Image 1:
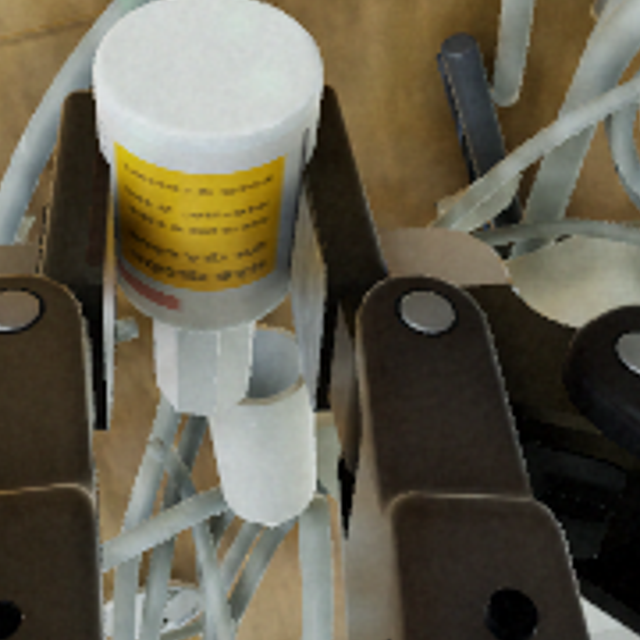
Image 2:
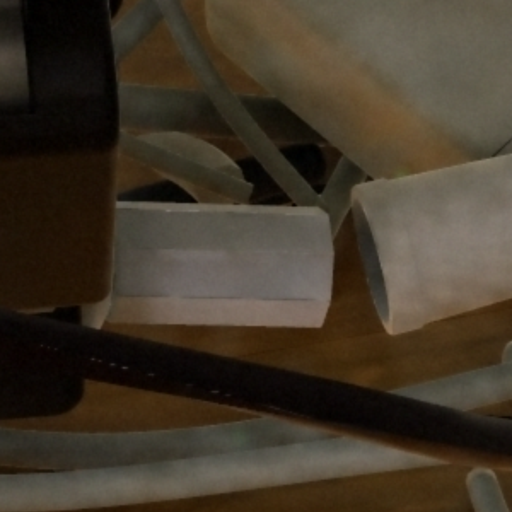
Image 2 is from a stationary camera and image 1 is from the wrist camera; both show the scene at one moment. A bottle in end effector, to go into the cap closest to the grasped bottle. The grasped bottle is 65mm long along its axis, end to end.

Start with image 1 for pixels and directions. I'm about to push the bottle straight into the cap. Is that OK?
Not yet. Tilt the bottle's rear end 6° to the left and 16° away from the viewer, pivoting on its leading end. Shift the bottle 8.4 mm to the right and 9.2 mm away from the viewer. Then slide it straight in.
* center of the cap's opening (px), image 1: [254, 363]
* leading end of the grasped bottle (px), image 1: [204, 373]
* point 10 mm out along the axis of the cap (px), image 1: [249, 316]
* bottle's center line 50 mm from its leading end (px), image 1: [207, 150]
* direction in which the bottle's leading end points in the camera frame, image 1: [-0.02, 0.73, 0.68]
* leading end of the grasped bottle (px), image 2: [319, 267]
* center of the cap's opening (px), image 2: [371, 261]
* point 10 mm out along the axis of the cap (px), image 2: [294, 280]
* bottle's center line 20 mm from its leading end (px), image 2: [159, 262]
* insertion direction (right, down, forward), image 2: [0.96, -0.25, 0.15]
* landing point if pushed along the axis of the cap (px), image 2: [381, 251]
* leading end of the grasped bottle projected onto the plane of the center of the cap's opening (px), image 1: [209, 410]
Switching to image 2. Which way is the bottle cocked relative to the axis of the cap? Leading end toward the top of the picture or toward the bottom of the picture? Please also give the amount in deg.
down, 15°
